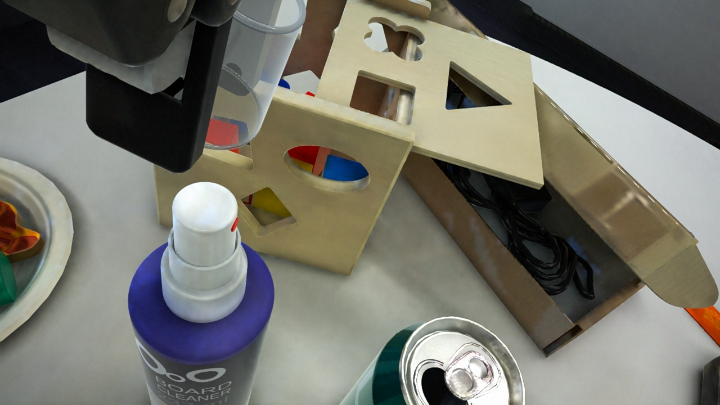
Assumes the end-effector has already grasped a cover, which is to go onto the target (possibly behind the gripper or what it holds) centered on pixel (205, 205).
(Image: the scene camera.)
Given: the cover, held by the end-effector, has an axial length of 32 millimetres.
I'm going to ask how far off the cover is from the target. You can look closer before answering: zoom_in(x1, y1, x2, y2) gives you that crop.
zoom_in(0, 0, 390, 390)
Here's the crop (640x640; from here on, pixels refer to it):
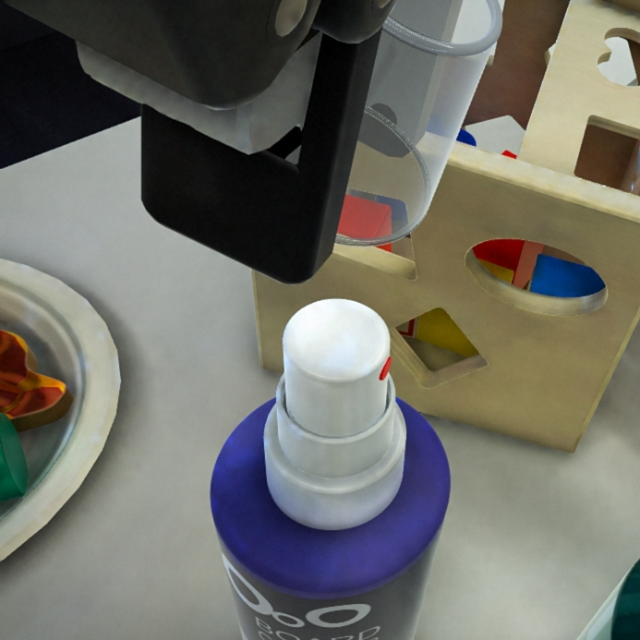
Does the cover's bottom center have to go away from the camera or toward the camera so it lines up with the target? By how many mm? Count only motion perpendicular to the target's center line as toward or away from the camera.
0 mm
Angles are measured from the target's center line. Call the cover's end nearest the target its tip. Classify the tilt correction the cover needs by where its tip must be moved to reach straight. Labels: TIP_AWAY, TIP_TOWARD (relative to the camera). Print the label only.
TIP_TOWARD
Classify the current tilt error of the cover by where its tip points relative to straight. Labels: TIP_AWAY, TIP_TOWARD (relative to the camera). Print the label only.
TIP_AWAY
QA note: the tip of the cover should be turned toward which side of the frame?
Right
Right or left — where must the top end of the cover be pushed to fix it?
It must be pushed to the left.
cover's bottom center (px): (338, 167)
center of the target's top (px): (337, 336)
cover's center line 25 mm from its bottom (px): (403, 29)
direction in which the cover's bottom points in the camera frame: [-0.51, 0.49, 0.71]
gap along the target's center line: 39 mm
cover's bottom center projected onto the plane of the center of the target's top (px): (335, 337)
